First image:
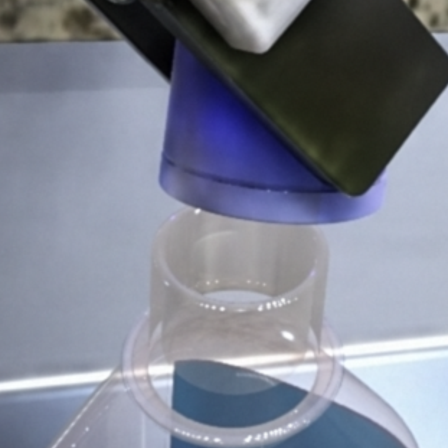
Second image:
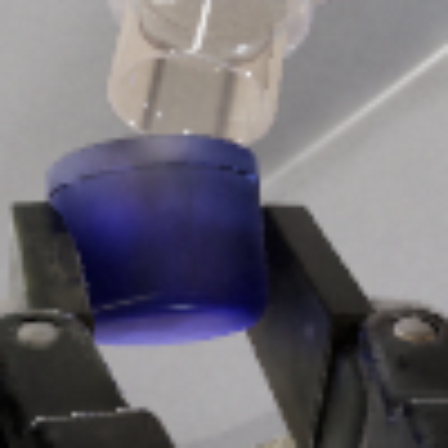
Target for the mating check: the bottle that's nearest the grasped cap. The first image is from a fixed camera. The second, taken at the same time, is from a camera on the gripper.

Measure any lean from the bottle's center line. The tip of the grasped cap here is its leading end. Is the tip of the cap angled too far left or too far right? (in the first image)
Too far left
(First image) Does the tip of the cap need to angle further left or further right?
Further right
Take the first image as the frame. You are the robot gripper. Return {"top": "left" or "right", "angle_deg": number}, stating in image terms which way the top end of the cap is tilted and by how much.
{"top": "right", "angle_deg": 2}
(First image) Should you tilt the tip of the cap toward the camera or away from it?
away
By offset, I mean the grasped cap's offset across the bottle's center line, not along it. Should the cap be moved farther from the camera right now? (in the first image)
Yes
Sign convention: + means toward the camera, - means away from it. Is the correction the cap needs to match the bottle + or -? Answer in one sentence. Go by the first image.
The correction is -.
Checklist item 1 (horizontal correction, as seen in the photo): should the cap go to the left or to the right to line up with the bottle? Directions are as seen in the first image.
Left
